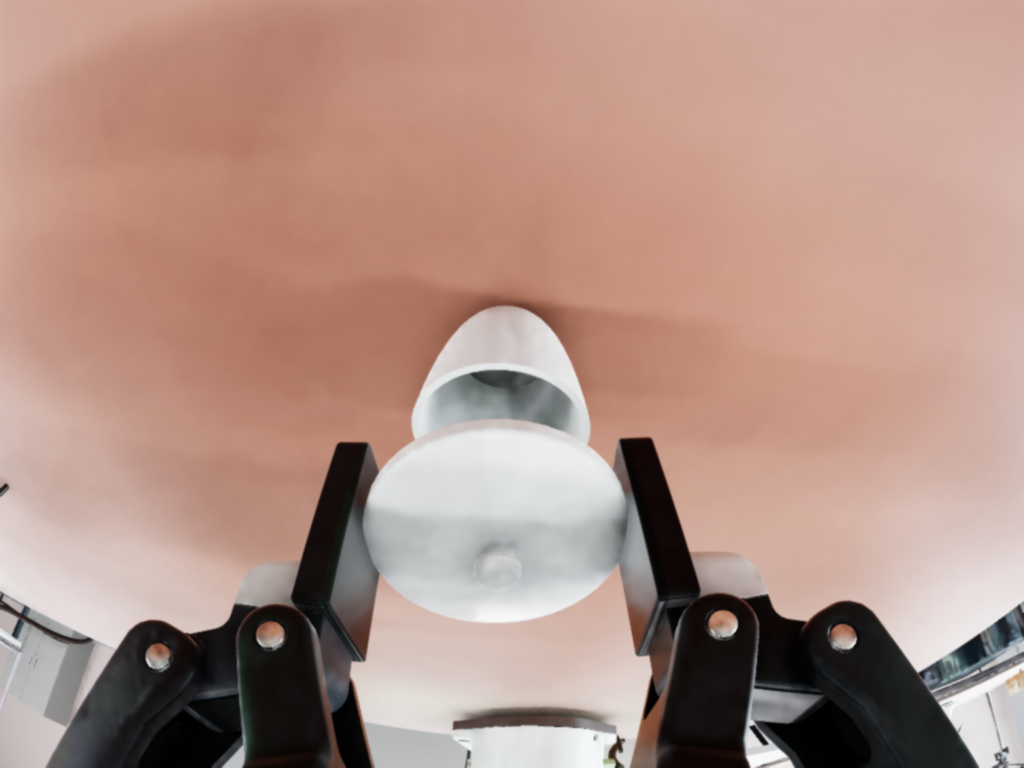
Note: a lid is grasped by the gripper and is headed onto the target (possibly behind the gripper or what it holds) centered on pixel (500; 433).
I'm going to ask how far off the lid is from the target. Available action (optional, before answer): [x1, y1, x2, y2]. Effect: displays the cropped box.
[310, 300, 720, 710]
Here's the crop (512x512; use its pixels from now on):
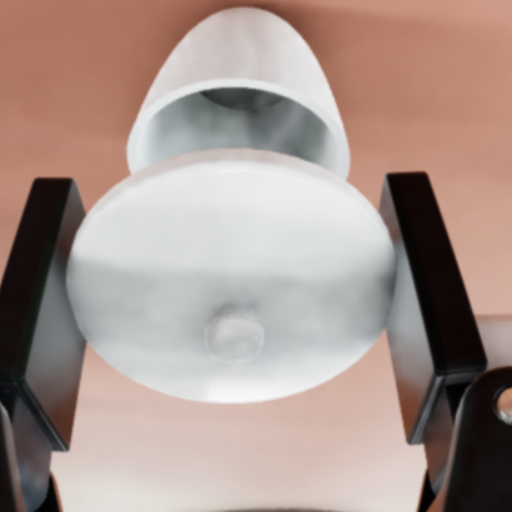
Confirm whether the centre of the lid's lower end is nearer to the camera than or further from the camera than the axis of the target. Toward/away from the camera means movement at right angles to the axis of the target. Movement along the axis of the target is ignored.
Nearer
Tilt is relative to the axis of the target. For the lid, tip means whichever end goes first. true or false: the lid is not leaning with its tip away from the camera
false
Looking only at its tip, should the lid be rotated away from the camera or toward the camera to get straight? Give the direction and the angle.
Toward the camera, 14°
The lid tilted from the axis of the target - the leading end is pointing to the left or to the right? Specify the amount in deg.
Left, 3°
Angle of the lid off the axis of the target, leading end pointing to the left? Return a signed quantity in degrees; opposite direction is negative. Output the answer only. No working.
+3
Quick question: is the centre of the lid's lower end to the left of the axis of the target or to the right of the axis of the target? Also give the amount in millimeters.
Right, 0.3 mm
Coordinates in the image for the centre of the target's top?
(238, 166)
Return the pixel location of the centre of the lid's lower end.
(232, 286)
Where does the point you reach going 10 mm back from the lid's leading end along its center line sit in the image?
(234, 332)
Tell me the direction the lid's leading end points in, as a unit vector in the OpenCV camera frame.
[-0.04, -0.45, 0.89]
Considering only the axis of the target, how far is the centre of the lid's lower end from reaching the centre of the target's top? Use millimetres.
29.4 mm
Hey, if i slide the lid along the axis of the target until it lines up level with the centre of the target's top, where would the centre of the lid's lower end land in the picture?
(240, 153)
